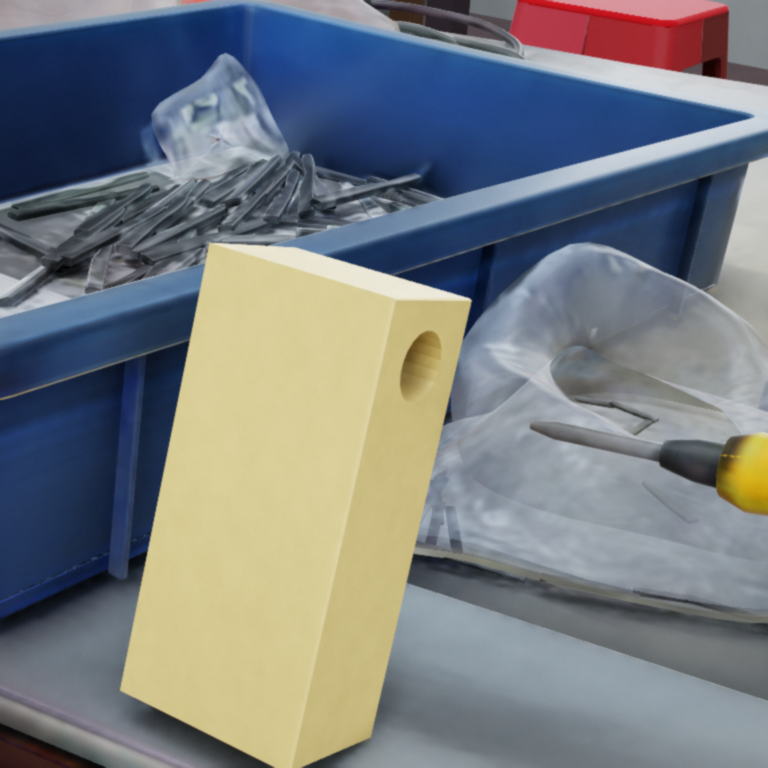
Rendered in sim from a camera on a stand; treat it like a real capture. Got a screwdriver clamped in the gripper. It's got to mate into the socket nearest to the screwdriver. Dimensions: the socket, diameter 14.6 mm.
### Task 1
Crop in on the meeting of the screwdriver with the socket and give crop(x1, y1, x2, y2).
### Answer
crop(310, 180, 750, 620)
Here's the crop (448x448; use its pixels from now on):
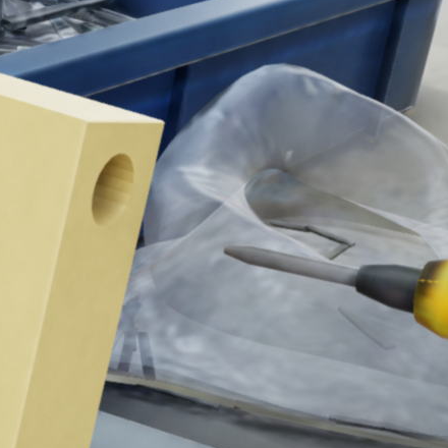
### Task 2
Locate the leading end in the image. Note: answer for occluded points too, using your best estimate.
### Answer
(225, 249)
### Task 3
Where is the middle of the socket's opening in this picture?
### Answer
(113, 190)
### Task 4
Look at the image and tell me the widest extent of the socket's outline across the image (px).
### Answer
77 px
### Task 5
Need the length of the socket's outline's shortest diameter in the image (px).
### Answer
37 px
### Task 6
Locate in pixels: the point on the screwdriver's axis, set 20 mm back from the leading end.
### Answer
(327, 271)
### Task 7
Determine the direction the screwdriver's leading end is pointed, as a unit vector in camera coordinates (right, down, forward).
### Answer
[-0.85, -0.18, 0.50]
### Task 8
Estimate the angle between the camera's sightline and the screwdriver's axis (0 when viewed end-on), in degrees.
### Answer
66°
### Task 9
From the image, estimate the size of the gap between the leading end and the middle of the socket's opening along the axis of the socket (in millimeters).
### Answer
26.4 mm
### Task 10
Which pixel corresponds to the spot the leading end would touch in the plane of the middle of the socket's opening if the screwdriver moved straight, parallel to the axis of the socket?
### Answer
(104, 209)
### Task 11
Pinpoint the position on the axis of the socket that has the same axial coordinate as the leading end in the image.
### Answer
(234, 229)
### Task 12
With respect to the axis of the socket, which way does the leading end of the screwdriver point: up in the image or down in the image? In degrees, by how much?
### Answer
Down, 6°
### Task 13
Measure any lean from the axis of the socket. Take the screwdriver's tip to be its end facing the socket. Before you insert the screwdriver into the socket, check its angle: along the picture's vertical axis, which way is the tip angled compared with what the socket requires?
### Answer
Down
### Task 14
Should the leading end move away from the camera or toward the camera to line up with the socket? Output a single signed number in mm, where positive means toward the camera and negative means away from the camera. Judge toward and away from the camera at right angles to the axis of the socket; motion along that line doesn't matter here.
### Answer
-0.7
